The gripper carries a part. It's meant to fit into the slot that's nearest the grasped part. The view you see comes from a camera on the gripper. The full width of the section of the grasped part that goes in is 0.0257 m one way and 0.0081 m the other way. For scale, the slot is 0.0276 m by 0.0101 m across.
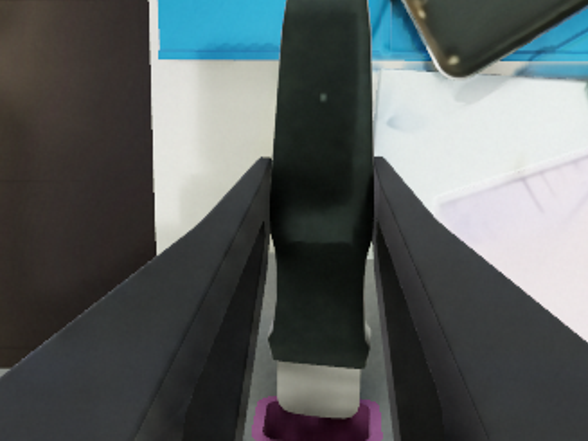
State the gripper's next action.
Twist the part 5° counterclockwise, as seen from its back end. Then slide it straight in.

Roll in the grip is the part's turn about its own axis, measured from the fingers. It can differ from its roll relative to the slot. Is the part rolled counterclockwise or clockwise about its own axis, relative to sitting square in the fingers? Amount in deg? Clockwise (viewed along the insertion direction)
Clockwise, 7°

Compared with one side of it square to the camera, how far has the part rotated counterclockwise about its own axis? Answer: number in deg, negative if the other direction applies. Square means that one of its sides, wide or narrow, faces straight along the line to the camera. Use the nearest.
-6
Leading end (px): [317, 415]
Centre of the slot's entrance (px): [317, 420]
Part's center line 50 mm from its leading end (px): [322, 234]
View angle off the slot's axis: 40°
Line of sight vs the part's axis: 41°
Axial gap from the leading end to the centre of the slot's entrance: 2 mm
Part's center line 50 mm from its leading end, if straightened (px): [324, 235]
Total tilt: 1°
